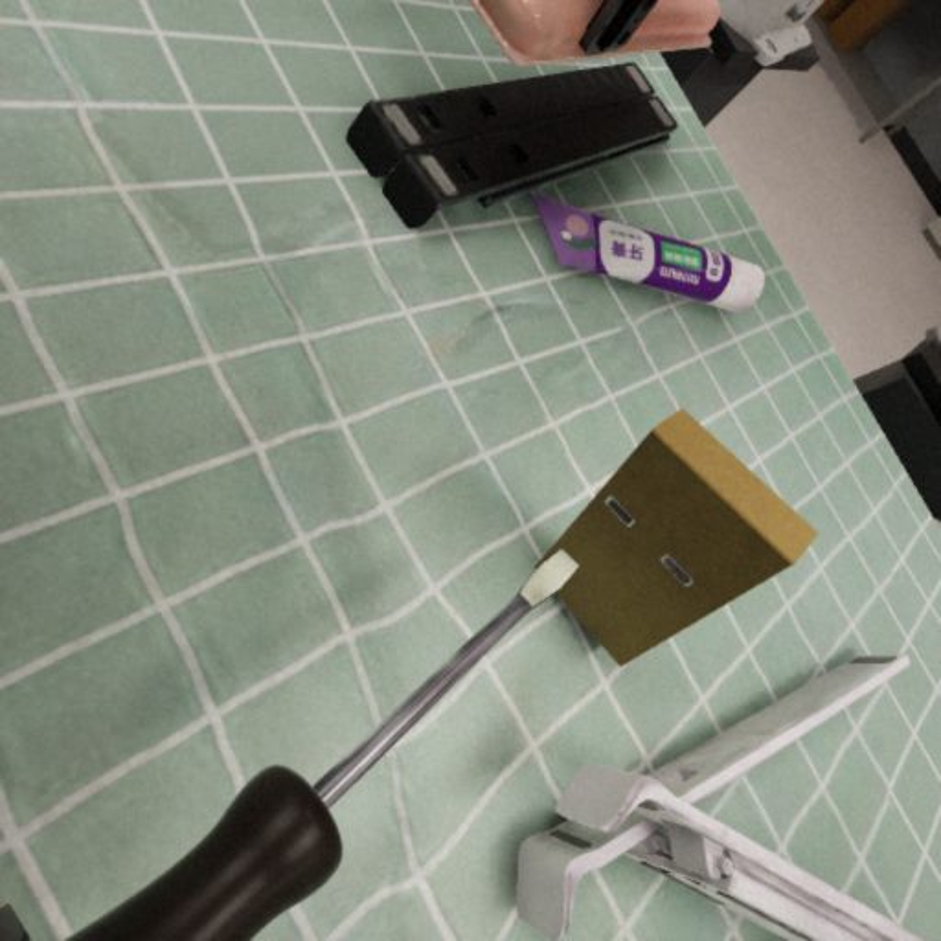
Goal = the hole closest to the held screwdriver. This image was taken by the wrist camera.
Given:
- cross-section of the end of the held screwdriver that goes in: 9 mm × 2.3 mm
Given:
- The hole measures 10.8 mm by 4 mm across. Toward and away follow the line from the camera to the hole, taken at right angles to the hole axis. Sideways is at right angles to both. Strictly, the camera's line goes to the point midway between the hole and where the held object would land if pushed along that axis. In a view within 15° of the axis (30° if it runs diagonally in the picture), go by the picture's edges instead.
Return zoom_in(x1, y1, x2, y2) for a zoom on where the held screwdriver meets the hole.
zoom_in(450, 420, 670, 640)
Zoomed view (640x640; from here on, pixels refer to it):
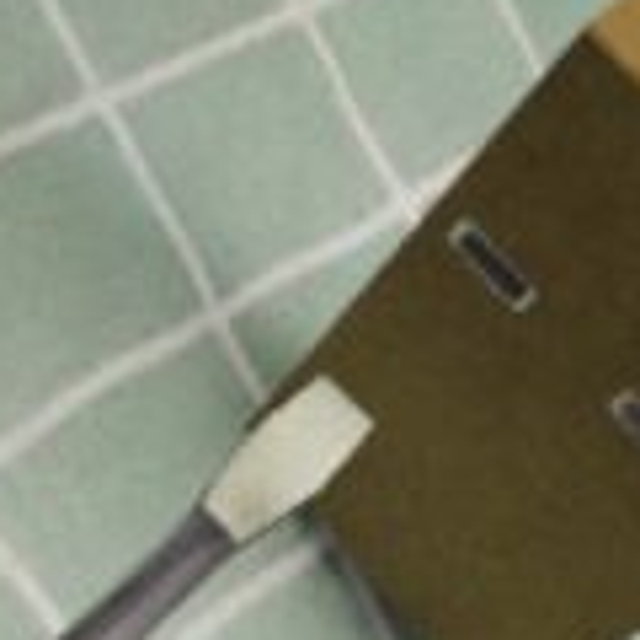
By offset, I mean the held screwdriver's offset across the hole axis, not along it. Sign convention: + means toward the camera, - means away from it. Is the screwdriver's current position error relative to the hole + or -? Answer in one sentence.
The error is +.
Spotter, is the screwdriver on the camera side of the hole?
Yes
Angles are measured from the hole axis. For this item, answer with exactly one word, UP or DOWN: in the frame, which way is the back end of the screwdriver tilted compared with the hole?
DOWN
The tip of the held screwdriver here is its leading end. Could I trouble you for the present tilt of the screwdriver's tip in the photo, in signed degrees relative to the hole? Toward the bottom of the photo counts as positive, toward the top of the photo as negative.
-4°
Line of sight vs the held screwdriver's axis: 47°
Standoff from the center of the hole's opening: 33 mm
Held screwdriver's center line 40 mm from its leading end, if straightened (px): [90, 607]
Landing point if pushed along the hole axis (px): [515, 265]
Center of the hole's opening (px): [491, 265]
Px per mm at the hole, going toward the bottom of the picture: 8.3
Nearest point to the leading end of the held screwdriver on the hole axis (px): [323, 398]
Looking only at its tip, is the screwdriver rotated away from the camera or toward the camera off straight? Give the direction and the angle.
Away from the camera, 6°
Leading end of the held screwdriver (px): [346, 401]
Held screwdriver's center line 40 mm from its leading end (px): [125, 615]
